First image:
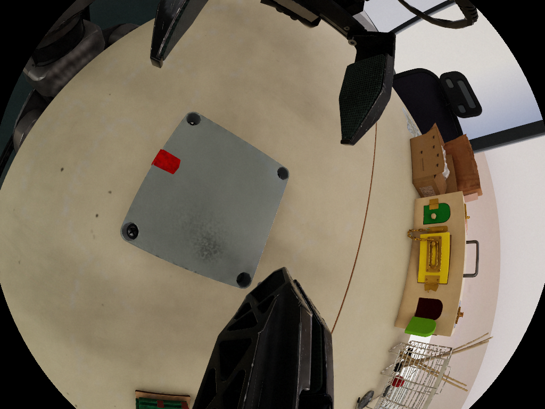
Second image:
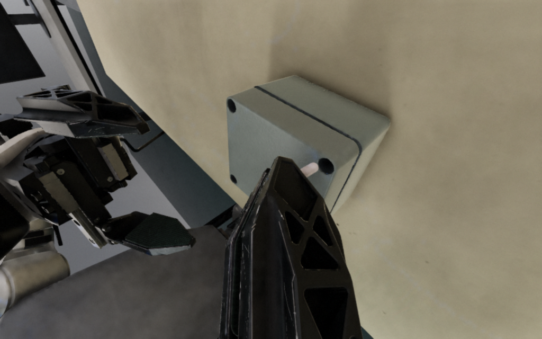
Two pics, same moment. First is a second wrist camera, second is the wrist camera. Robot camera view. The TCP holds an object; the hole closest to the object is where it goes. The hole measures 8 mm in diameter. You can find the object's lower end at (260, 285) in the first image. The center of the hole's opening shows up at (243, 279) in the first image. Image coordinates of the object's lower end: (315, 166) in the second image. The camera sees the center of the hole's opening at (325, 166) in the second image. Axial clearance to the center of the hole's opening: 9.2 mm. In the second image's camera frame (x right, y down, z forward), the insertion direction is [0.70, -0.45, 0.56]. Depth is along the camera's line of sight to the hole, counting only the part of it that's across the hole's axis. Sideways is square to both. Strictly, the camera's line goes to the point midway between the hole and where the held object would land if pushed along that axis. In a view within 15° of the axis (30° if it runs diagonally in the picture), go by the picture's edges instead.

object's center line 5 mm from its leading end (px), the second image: (307, 171)
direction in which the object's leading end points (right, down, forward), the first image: [-0.56, 0.18, 0.81]

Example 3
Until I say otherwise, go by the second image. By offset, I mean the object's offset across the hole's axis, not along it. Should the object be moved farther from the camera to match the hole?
Yes

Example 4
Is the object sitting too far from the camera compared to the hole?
No
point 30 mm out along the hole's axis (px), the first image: (272, 294)
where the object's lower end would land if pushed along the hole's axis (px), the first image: (252, 281)

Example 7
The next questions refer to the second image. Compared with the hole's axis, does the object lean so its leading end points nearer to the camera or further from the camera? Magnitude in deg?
0°

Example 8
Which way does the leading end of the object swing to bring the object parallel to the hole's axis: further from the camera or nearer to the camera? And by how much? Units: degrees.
0°
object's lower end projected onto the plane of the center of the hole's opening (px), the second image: (327, 157)
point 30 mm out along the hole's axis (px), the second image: (280, 201)

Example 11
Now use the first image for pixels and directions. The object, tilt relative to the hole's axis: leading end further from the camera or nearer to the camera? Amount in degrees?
Hard to tell from this view: somewhere between 25° nearer and 10° further. I'd look again from closer, or from another side.
